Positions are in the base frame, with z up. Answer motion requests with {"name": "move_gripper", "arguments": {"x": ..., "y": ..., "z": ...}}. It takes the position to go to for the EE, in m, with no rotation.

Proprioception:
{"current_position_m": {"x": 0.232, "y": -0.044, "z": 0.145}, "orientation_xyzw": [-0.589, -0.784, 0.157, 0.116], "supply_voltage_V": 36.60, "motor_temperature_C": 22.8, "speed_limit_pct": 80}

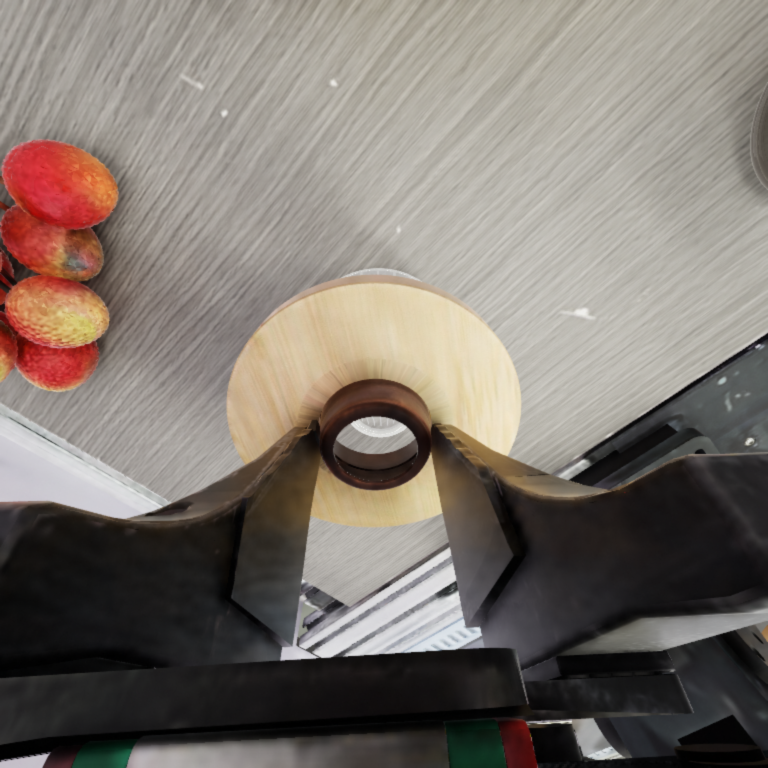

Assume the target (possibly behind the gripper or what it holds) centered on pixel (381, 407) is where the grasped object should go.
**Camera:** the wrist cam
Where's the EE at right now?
{"x": 0.232, "y": -0.044, "z": 0.145}

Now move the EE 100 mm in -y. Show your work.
Now at {"x": 0.232, "y": -0.044, "z": 0.145}
Move by {"x": 0.000, "y": -0.100, "z": 0.000}
x: 0.232 + 0.000 = 0.232
y: -0.044 - 0.100 = -0.144
z: 0.145 + 0.000 = 0.145
Answer: {"name": "move_gripper", "arguments": {"x": 0.232, "y": -0.144, "z": 0.145}}

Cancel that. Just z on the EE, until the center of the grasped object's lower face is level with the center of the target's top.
{"name": "move_gripper", "arguments": {"x": 0.232, "y": -0.044, "z": 0.141}}
